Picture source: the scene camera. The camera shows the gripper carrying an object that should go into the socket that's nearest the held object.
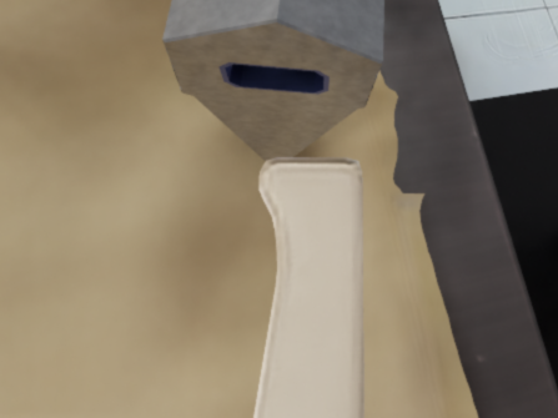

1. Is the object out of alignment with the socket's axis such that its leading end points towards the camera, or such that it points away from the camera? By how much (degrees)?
Away, 1°
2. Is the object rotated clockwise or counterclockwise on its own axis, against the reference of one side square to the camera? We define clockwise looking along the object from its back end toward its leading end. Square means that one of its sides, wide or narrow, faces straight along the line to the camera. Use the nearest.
Counterclockwise
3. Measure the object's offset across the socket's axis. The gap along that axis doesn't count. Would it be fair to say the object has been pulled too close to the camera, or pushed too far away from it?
pulled
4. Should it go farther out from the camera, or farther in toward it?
Farther out from the camera, 12.5 mm.
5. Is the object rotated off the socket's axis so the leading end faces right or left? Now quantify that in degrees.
Left, 1°
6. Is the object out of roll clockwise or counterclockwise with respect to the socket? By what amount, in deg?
Counterclockwise, 5°
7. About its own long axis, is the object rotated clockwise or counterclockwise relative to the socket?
Counterclockwise
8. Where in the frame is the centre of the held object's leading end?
(314,161)
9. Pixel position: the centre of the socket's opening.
(276,79)
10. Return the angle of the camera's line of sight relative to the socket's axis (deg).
65°
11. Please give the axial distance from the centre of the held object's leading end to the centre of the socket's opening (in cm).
2.40 cm
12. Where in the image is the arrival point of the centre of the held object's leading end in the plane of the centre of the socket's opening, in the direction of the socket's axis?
(322,60)
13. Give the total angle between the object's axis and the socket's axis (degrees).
2°
